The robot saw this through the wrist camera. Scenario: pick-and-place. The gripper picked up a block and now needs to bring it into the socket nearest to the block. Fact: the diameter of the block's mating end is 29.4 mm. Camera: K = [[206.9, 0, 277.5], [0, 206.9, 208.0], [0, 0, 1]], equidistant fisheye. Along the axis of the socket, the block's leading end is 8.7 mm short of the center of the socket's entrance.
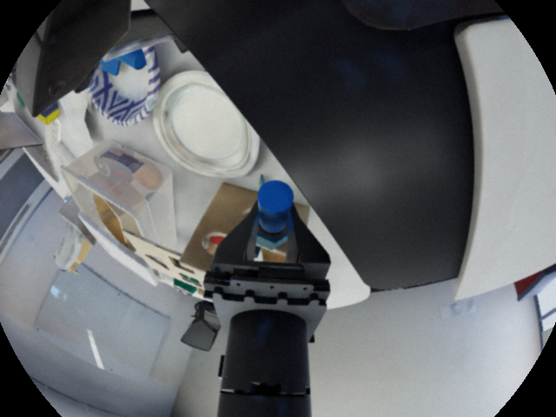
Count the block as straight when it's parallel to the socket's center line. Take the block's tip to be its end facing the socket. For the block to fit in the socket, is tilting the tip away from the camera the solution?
No
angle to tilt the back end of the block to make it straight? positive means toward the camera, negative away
-18°
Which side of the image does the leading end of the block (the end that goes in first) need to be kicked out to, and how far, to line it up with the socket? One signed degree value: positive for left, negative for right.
5°
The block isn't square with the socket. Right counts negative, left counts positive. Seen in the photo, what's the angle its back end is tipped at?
5°
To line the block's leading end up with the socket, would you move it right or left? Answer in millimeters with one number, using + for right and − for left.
-1
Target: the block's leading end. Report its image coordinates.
(273,220)
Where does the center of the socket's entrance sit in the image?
(271,223)
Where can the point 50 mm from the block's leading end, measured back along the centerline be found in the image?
(275,200)
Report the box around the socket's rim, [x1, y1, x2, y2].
[257, 211, 284, 235]
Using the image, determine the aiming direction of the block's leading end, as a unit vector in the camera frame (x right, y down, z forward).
[-0.06, 0.38, 0.92]
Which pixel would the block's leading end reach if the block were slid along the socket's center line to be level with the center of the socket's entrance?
(271,224)
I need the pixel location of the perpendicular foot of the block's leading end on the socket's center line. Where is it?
(272,218)
